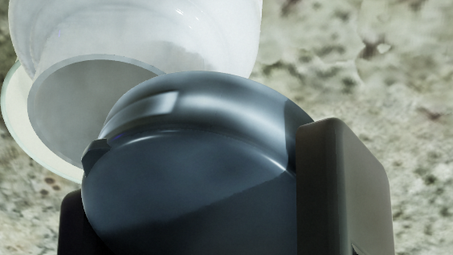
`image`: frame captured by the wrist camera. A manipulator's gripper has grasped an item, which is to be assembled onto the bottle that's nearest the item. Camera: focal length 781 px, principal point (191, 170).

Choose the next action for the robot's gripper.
Tilt the item's rear end 7.4° right and 2.2° farther from the camera, pivoting on its leading end. Move the item 0.0190 m left and 0.0035 m farther from the camera. Then slide it straight on.

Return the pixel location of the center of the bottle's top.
(113, 121)

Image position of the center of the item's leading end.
(216, 163)

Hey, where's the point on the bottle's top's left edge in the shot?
(25, 106)

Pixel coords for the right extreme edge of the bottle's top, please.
(201, 136)

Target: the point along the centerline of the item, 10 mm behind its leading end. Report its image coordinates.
(204, 205)

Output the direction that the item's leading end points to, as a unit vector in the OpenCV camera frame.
[0.22, -0.70, 0.68]

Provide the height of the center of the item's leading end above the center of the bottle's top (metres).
0.0090

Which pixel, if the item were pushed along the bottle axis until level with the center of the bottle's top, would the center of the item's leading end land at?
(220, 125)

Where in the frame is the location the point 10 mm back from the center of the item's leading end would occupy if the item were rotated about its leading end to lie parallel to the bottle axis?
(212, 209)
